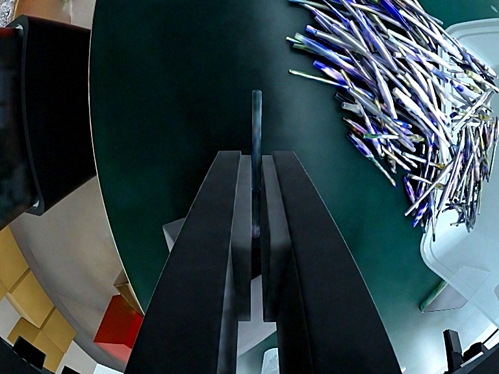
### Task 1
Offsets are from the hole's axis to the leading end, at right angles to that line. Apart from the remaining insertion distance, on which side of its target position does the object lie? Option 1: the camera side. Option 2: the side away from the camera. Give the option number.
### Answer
2

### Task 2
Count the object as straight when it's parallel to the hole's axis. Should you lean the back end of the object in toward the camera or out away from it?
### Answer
away
